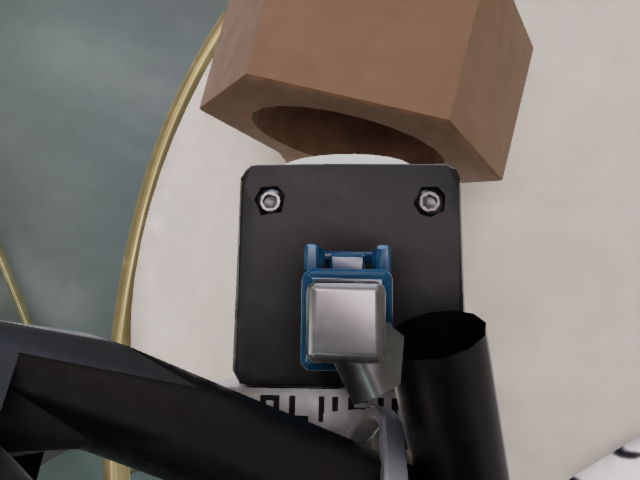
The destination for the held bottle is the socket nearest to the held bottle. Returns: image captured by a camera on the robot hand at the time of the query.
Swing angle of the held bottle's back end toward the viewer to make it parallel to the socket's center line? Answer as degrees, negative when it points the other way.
-1
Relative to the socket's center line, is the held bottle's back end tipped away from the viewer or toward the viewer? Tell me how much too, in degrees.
1° toward
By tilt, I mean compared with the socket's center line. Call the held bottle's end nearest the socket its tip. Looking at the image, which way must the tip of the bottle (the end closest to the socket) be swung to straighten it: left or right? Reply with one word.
right
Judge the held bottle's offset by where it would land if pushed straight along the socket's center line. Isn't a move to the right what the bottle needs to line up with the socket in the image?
No
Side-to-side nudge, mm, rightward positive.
-1.7 mm
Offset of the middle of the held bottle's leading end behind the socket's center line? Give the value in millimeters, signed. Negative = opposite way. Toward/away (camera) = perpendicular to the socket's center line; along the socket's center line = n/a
10.5
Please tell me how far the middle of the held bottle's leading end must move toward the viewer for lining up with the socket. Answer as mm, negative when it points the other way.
10.5
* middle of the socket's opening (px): x=347, y=144
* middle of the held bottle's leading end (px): x=345, y=169
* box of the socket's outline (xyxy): [251, 105, 445, 174]
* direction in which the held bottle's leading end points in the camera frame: [0.00, -1.00, 0.08]
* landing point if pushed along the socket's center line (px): x=350, y=153
